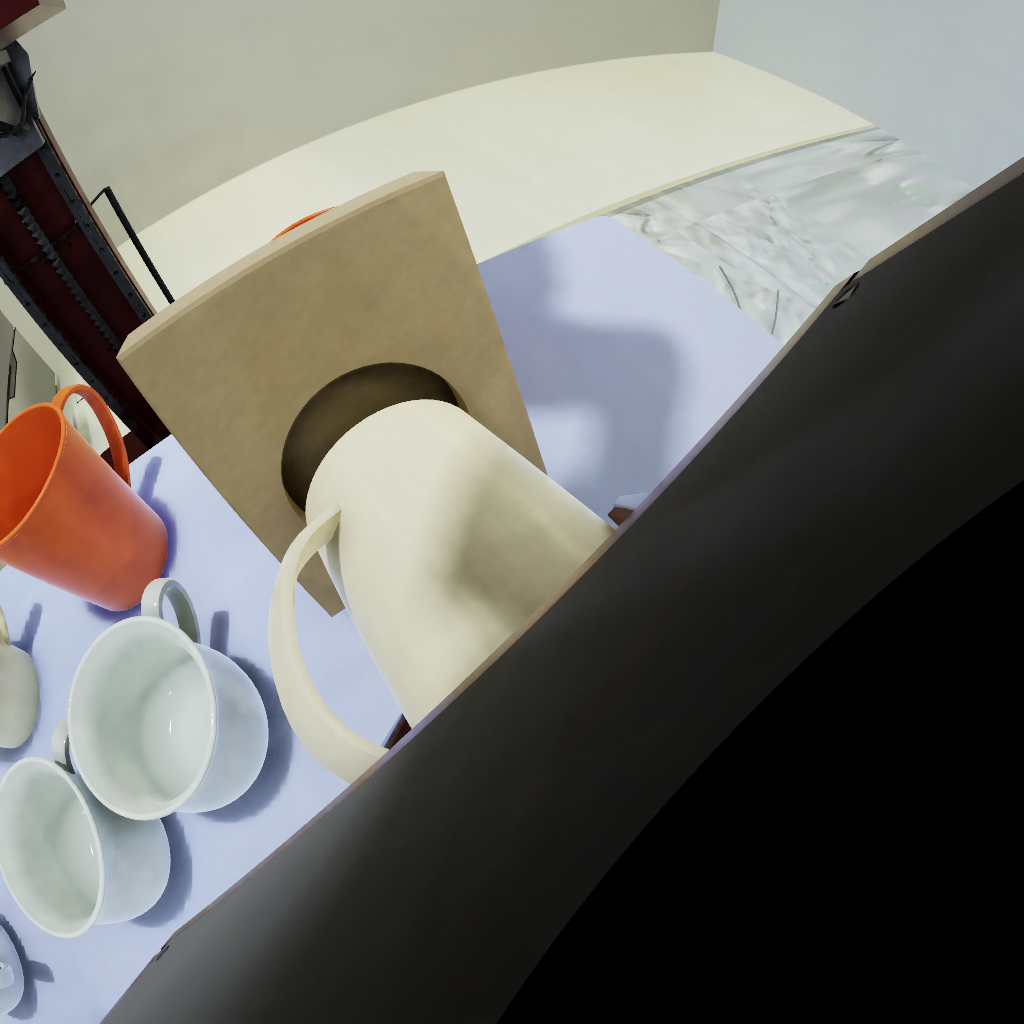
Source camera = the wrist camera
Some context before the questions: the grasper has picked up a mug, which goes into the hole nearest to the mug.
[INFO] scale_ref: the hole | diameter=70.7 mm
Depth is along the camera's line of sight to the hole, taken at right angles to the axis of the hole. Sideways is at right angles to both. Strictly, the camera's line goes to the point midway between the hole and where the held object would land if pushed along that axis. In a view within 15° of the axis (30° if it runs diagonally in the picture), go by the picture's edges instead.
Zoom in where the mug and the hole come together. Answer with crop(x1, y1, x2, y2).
crop(120, 200, 620, 700)
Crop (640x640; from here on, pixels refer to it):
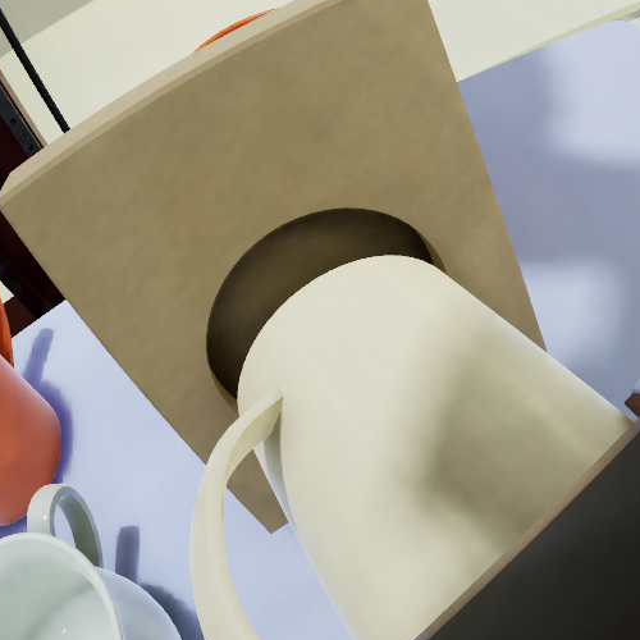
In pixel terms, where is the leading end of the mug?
[356, 367]
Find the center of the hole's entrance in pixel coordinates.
[334, 332]
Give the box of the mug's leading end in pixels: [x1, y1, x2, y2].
[236, 254, 461, 463]
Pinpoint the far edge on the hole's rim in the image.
[388, 413]
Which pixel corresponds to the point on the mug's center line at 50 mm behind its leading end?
[462, 497]
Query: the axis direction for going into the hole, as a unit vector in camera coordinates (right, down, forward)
[-0.49, -0.53, 0.69]
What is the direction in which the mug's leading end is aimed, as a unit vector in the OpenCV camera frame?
[-0.60, -0.61, 0.52]
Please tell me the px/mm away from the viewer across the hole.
3.1
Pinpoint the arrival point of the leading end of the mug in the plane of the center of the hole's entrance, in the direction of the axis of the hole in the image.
[344, 349]
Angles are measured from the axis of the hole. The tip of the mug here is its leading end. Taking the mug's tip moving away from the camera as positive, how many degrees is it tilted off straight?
-11.5°
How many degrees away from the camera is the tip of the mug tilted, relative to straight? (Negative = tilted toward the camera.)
-11.5°
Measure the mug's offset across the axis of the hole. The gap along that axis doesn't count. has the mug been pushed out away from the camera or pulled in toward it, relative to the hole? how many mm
pushed out away from the camera, 6.4 mm
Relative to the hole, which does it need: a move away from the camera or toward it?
toward
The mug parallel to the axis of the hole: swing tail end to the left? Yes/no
Yes
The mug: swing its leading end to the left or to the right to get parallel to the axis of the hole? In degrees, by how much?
Right, 4.0°
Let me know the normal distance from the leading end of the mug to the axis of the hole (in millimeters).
6.4 mm
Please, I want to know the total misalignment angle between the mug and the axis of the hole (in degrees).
12.2°
